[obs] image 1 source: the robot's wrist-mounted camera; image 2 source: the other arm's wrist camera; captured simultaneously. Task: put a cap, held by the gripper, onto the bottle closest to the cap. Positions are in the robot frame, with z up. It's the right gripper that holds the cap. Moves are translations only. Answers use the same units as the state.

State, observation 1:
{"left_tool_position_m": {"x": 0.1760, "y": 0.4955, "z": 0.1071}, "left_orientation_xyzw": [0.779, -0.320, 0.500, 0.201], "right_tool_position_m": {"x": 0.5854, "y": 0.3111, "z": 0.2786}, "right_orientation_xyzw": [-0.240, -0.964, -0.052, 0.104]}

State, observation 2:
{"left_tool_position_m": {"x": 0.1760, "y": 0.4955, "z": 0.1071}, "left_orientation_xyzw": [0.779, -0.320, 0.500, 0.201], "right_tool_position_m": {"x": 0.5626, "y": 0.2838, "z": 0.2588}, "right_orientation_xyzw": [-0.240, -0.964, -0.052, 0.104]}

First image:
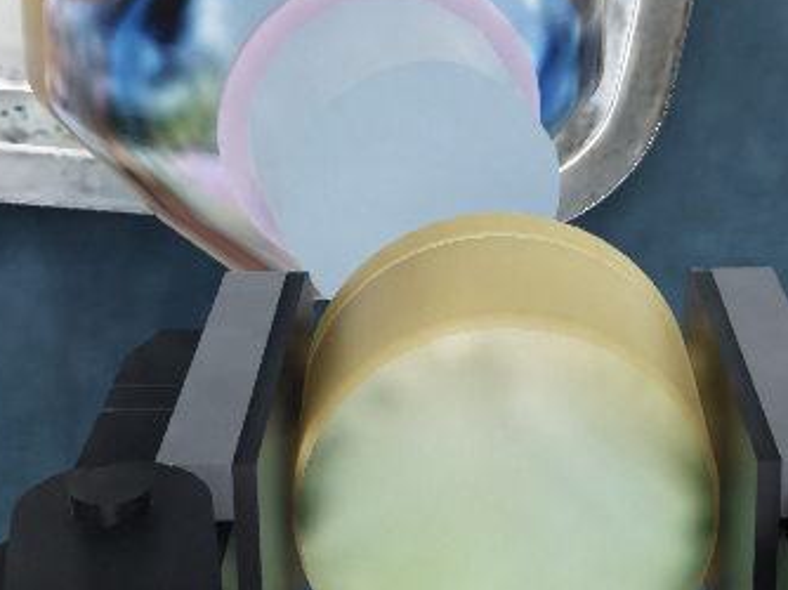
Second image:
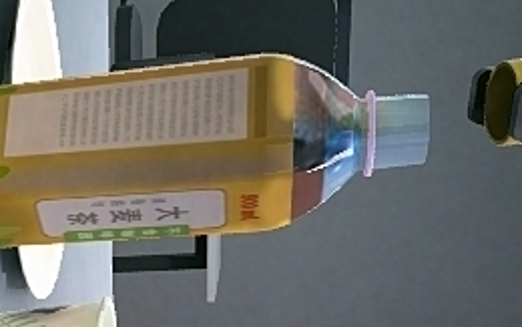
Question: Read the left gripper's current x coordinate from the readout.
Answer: 0.1760
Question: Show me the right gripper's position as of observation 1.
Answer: {"x": 0.5854, "y": 0.3111, "z": 0.2786}
